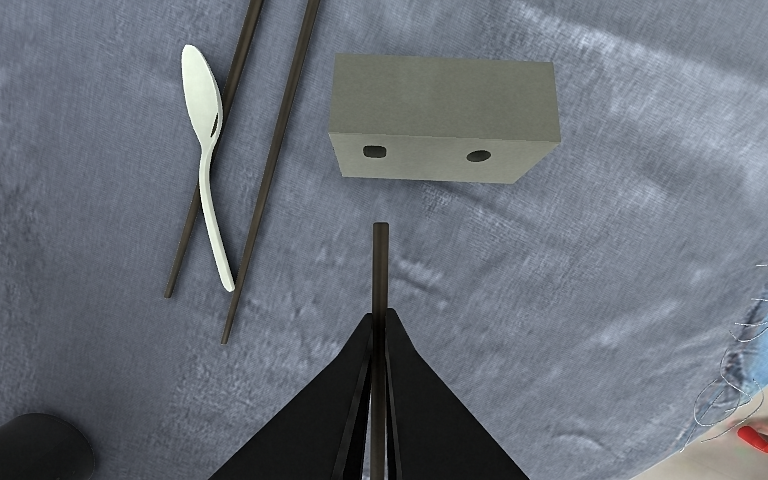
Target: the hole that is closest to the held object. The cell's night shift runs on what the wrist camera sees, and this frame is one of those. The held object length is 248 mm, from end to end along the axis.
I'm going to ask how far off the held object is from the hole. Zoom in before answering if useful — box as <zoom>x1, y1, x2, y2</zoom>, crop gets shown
<zoom>270, 100, 510, 340</zoom>
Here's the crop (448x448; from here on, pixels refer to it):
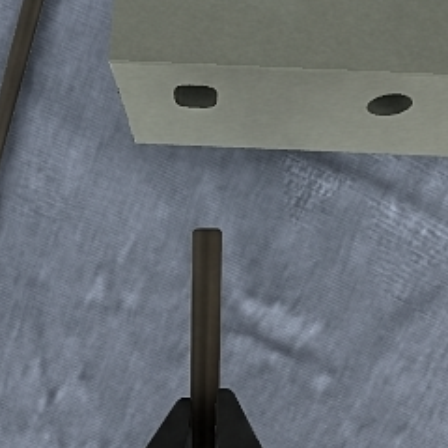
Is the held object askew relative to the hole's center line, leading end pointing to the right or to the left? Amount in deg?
left, 2°
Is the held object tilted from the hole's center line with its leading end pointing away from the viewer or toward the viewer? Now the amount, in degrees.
toward, 15°
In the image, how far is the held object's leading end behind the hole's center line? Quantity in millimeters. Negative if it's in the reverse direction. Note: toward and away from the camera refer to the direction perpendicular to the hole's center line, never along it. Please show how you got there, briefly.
Leading end at (207, 228), hole at (195, 97)
Gap along the axis ≈ 31.5 mm
Pushed straight in, it lands at (213, 90)
Its miss has a component of 7.1 px toward the viewer
Scale that way ≈ 2.34 px/mm
Offset = 7.1 / 2.34 = 3.0 mm
Answer: -3.0
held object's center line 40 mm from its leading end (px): (204, 416)
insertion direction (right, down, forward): [0.04, -0.98, 0.20]
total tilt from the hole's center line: 15°
